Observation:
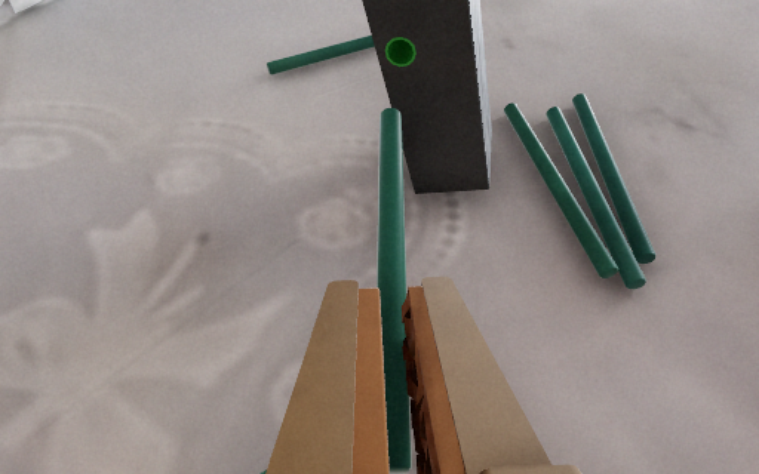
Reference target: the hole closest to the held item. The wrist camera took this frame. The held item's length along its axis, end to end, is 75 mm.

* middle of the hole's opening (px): (400, 52)
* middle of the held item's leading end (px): (390, 115)
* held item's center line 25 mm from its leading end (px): (391, 193)
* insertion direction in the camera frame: [0.18, -0.76, 0.63]
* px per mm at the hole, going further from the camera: 4.0
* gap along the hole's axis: 13.3 mm
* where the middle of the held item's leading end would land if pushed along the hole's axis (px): (399, 84)
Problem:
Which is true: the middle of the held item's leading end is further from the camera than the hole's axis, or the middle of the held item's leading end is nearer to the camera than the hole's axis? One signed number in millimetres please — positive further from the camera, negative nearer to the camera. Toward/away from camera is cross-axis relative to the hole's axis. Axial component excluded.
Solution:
+8.3
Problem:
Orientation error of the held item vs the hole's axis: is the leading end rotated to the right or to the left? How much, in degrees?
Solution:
10 deg left
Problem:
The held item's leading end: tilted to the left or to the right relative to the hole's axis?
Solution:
left
